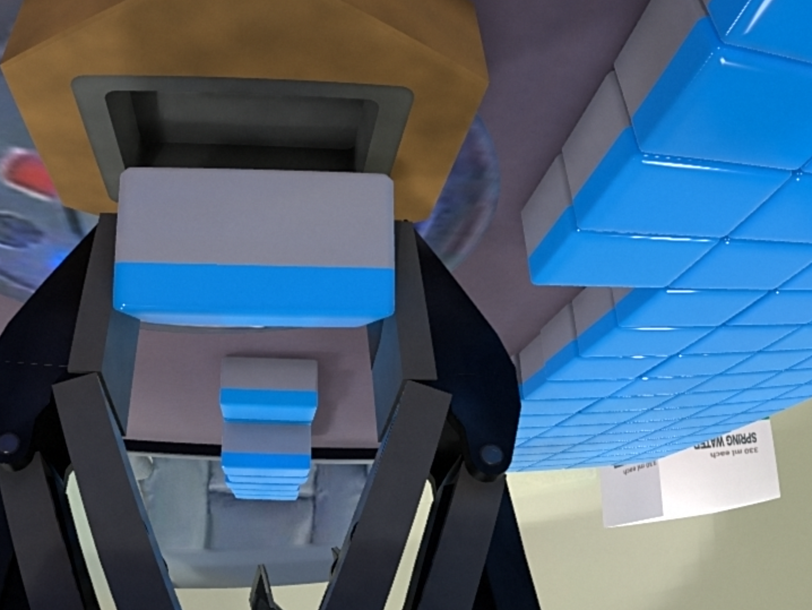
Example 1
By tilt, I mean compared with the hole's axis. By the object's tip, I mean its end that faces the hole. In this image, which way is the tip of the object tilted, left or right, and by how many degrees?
Left, 1.7 degrees

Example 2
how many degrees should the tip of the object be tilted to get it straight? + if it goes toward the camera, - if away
-16.7°

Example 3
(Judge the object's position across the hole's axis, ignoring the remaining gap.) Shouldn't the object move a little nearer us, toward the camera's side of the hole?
No

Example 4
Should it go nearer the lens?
No

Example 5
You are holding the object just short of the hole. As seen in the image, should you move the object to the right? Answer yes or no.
No

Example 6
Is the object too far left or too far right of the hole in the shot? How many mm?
Right, 3.7 mm
